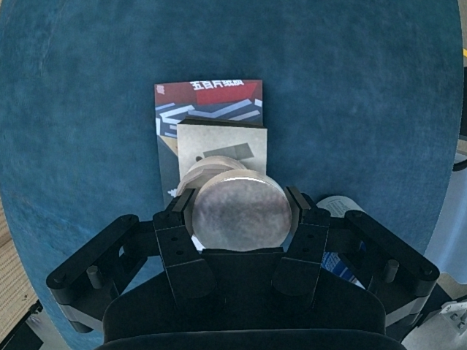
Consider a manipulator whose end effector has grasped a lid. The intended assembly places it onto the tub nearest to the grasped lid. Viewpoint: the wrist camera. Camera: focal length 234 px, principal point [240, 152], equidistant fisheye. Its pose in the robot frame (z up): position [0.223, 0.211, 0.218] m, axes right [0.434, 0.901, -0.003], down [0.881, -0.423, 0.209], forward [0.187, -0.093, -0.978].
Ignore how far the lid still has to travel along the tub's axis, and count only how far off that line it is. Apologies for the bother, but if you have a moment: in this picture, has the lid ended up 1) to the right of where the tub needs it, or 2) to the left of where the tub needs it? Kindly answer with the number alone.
1
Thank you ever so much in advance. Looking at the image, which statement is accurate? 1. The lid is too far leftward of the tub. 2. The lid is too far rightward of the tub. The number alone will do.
2
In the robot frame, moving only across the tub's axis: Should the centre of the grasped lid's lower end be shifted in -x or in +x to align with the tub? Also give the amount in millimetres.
6.8 mm -x
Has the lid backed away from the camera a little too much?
No
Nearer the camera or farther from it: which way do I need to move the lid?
Farther from it.
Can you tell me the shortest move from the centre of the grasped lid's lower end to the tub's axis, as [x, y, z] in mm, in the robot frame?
[-6.8, -16.0, 0.0]
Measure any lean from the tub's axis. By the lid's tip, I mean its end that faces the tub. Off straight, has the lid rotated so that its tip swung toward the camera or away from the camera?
Toward the camera
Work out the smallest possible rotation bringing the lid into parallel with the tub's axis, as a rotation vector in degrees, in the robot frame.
[-1, -3, 0]
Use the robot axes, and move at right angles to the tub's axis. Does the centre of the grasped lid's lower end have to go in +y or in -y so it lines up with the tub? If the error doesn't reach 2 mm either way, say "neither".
-y
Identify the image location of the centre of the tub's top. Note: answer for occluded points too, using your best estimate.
[214, 210]
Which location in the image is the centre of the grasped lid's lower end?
[241, 213]
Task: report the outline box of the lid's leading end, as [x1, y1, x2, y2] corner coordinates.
[194, 168, 288, 249]
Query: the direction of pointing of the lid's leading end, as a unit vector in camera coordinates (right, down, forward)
[-0.01, -0.26, 0.97]
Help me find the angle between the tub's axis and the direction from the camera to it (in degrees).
27
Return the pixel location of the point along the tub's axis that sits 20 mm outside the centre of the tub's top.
[210, 226]
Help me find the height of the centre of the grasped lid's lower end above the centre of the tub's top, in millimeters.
4.6
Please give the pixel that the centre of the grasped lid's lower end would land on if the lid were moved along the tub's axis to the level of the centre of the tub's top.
[241, 209]
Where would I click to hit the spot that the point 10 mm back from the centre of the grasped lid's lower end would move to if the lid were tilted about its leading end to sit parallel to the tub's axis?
[241, 220]
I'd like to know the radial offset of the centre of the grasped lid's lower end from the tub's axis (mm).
17.4
